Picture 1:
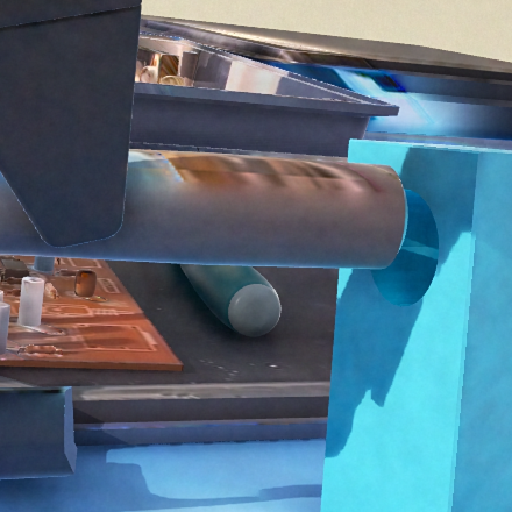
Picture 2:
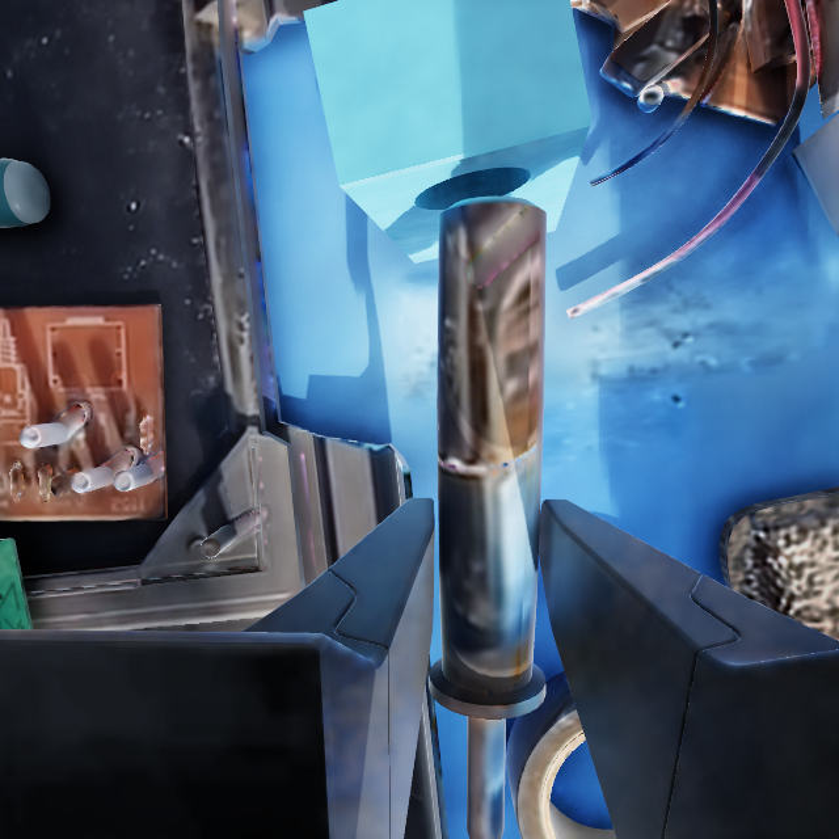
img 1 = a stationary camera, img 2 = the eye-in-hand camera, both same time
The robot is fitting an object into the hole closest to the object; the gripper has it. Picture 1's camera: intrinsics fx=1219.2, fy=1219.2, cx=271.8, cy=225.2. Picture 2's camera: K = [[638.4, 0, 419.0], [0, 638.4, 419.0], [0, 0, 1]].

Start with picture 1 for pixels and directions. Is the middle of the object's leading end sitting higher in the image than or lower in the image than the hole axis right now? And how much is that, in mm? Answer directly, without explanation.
higher, 5.0 mm

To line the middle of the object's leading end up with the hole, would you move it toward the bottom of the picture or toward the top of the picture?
down

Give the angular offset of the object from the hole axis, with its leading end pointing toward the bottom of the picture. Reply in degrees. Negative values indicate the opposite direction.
+1

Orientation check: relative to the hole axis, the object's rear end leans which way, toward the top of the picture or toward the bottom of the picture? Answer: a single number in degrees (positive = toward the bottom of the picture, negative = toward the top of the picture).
-1

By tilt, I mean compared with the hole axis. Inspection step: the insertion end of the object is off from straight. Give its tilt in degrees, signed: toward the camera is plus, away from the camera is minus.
12°

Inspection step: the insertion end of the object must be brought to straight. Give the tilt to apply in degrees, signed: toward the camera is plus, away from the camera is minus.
-12°

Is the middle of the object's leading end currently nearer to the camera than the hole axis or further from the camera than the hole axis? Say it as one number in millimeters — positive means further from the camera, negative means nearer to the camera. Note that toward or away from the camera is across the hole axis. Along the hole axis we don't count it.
-3.3

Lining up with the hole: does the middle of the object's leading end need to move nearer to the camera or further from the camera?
further
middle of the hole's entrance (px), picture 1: (401, 247)
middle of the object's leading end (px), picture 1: (391, 217)
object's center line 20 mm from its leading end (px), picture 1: (276, 211)
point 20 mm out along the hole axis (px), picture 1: (301, 247)
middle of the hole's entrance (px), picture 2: (472, 190)
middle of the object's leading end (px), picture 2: (492, 206)
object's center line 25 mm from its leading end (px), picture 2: (490, 363)
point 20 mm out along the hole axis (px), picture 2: (494, 307)
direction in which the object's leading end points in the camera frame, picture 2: [0.00, -1.00, -0.09]
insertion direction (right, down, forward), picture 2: [-0.20, -0.98, -0.06]
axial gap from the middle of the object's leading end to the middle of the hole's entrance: 4.7 mm
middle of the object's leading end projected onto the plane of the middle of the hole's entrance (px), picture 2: (486, 177)
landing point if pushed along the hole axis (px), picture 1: (414, 217)

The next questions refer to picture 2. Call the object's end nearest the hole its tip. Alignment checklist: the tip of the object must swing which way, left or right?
left

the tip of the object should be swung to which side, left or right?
left
